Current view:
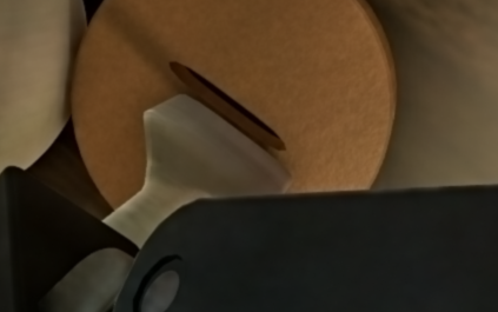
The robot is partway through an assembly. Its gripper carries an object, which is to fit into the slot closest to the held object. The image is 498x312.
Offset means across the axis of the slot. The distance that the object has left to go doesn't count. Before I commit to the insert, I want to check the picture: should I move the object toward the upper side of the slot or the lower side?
Move it toward the upper side in the picture.

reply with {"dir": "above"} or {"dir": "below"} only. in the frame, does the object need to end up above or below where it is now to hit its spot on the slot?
{"dir": "above"}

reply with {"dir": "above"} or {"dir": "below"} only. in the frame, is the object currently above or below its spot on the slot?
{"dir": "below"}

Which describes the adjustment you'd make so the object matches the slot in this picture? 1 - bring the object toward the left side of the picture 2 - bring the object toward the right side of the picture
1

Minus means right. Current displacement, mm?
-2 mm

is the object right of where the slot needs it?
yes
